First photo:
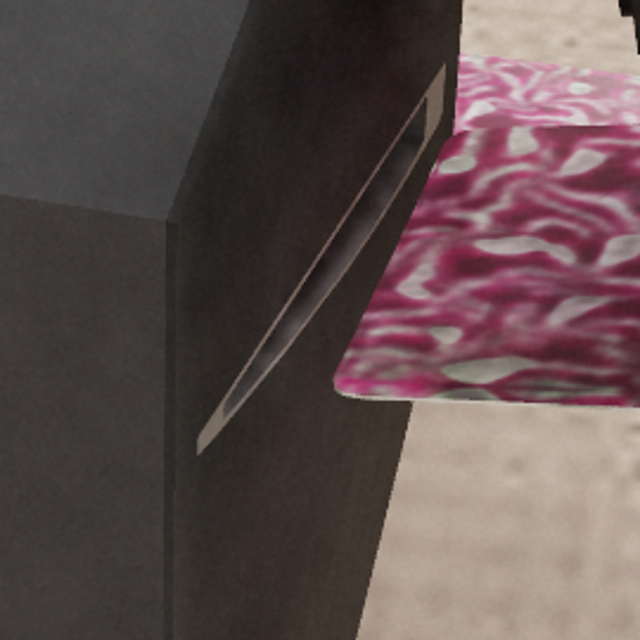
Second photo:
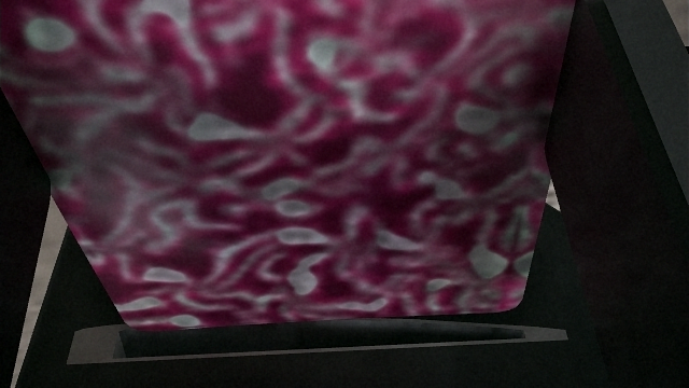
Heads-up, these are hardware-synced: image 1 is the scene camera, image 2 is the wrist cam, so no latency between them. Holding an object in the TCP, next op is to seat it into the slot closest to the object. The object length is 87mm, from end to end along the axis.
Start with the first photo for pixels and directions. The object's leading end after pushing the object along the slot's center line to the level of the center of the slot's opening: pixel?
[333, 243]
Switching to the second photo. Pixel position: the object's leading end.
[324, 320]
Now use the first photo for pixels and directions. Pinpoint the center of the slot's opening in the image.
[333, 264]
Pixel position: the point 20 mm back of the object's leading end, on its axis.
[602, 257]
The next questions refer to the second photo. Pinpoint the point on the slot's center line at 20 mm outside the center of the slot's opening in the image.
[323, 246]
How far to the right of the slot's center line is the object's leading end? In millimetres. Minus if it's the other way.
0.2
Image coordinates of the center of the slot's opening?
[322, 331]
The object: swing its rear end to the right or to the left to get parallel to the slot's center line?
right
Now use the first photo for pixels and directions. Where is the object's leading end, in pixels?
[392, 253]
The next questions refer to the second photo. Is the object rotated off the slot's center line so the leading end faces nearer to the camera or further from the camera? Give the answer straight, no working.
further
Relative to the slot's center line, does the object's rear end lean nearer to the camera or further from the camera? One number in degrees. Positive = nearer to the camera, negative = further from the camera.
6
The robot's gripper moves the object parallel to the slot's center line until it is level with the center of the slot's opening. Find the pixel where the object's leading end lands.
[323, 343]
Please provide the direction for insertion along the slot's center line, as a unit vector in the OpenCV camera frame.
[-0.03, 0.72, 0.69]
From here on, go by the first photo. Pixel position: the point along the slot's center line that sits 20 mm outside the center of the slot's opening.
[533, 297]
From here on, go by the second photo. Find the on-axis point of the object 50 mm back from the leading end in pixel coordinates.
[285, 62]
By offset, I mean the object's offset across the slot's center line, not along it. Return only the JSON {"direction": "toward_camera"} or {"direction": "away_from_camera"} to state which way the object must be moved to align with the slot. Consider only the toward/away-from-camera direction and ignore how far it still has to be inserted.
{"direction": "away_from_camera"}
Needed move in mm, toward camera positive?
-2.3 mm
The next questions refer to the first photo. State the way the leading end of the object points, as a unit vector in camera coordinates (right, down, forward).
[-0.92, -0.07, 0.38]
